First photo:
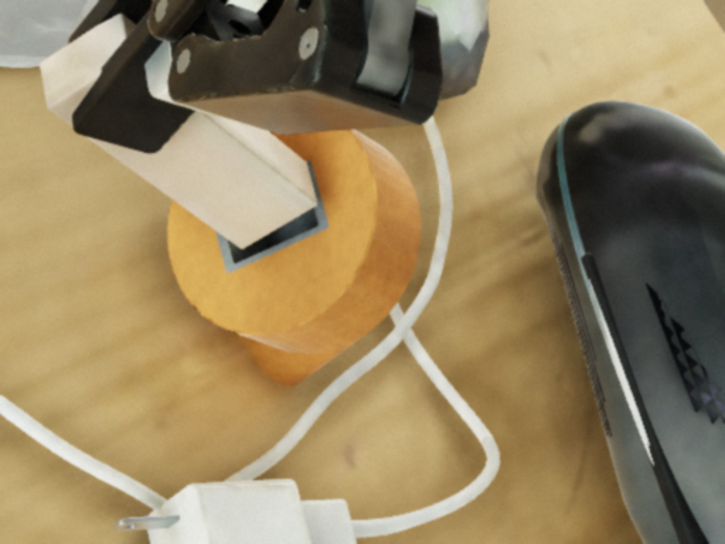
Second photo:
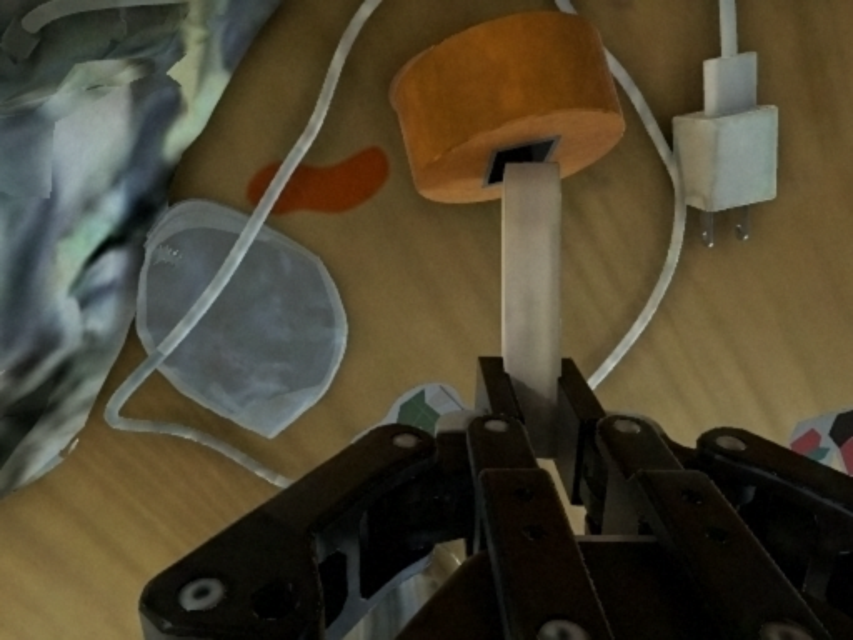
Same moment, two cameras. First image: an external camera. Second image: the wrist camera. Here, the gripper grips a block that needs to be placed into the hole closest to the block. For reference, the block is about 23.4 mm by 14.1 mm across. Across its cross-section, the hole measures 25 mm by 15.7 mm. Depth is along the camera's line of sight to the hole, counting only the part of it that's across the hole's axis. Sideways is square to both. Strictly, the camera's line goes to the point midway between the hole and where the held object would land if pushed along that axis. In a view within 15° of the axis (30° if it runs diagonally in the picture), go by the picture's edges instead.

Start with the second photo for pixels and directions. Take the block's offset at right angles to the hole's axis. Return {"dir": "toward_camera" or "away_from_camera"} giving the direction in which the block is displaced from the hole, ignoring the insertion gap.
{"dir": "toward_camera"}
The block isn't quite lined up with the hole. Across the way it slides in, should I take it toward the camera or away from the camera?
away
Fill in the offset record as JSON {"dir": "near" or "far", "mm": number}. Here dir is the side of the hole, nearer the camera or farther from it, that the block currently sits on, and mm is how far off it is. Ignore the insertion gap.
{"dir": "near", "mm": 5}
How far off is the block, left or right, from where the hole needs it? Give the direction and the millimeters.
2 mm right
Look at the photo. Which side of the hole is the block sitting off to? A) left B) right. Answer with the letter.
B
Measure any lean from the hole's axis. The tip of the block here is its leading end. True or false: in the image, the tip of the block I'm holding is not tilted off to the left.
True
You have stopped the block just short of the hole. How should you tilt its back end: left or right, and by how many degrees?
Right, 14°
